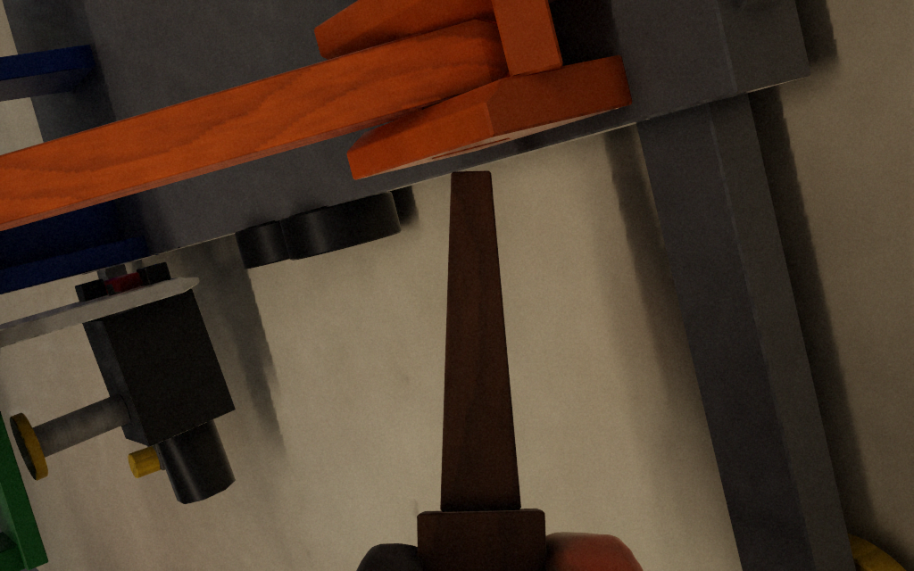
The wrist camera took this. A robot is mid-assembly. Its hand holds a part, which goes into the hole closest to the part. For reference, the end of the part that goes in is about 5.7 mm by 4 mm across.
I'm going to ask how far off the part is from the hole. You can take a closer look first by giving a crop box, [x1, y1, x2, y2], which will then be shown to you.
[270, 30, 650, 410]
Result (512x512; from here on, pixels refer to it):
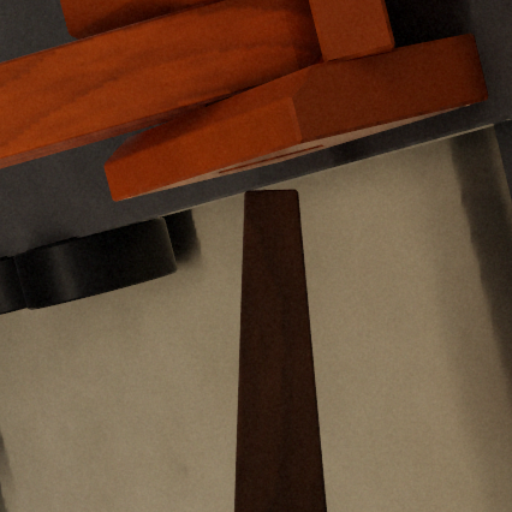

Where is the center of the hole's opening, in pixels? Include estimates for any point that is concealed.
[267, 158]

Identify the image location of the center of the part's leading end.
[271, 195]

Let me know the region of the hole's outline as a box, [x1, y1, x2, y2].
[217, 144, 316, 171]

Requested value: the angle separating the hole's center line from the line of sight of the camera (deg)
88°

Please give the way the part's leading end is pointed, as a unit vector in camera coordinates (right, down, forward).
[-0.03, -0.98, 0.19]

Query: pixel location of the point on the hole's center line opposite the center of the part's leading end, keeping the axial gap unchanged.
[277, 193]

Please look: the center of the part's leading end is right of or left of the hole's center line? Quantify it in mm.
Left, 1 mm

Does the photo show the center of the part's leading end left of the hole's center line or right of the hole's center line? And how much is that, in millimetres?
Left, 1 mm

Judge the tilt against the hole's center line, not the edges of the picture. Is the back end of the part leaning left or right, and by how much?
Left, 13°

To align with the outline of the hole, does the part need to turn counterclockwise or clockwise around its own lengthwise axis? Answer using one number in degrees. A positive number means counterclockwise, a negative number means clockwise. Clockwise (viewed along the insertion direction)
7

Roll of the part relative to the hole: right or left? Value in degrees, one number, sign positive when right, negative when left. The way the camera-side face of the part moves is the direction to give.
7

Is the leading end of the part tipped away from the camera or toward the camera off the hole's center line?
Away

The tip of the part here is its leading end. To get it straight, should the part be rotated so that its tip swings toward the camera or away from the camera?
Toward the camera

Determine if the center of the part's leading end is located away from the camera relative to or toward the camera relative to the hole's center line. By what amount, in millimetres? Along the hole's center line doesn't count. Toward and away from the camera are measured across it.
Can't tell exactly from this view: somewhere between 3 mm toward and 12 mm away. I'd look again from closer, or from another side.

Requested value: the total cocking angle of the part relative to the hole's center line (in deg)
21°
